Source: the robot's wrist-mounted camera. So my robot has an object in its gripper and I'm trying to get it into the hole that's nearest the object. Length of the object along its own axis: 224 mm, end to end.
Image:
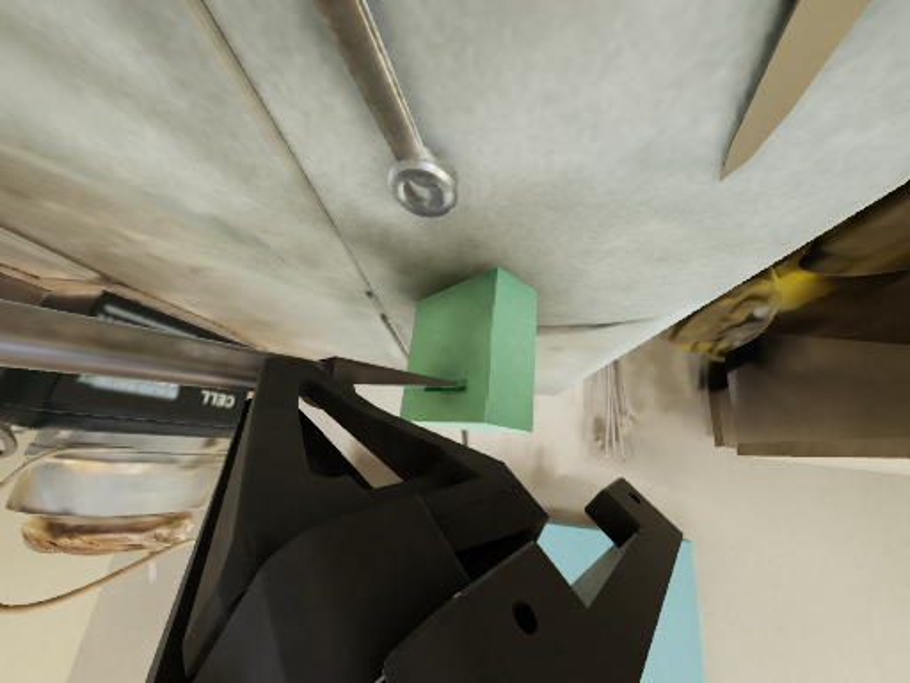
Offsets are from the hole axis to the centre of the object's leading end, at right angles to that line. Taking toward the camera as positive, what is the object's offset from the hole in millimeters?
-3.9 mm
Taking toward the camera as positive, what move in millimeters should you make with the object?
3.9 mm
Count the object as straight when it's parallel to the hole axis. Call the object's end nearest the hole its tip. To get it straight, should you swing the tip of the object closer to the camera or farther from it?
closer
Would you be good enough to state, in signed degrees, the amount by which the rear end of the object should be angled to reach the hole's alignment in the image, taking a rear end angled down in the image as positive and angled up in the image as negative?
-4°
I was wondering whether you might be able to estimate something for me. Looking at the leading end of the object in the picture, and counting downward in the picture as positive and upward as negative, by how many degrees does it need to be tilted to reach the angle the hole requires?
+4°
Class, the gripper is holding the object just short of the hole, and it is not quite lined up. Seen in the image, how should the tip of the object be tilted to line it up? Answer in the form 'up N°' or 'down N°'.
down 4°
